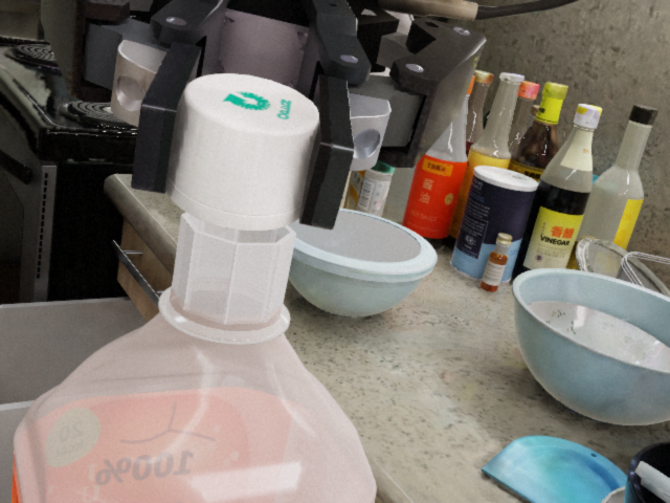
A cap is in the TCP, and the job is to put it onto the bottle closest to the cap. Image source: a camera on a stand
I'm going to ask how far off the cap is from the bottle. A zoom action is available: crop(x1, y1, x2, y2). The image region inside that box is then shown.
crop(140, 20, 420, 300)
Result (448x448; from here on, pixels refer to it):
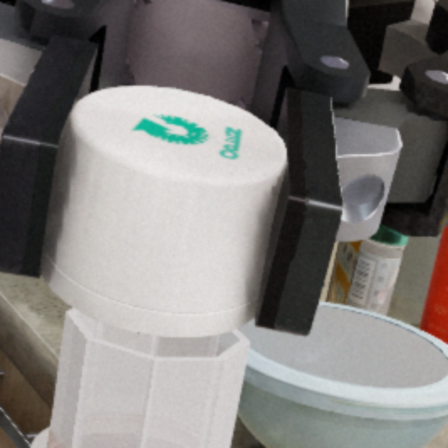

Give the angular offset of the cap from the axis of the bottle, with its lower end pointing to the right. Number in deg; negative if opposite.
-1.5
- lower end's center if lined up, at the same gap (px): [167, 274]
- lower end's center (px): [153, 276]
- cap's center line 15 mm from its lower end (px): [171, 183]
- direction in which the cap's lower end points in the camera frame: [-0.23, 0.82, 0.53]

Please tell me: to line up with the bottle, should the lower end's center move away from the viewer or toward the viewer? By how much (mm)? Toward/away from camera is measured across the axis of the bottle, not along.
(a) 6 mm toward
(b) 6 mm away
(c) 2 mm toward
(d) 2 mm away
d

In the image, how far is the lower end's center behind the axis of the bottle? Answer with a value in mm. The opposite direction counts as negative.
-2

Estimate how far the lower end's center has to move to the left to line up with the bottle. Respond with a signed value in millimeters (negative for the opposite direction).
-2
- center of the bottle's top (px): [158, 326]

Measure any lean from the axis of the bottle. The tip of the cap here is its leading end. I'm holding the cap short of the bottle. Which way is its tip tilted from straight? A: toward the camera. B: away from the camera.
B
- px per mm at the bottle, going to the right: 6.8
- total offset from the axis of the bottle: 3 mm
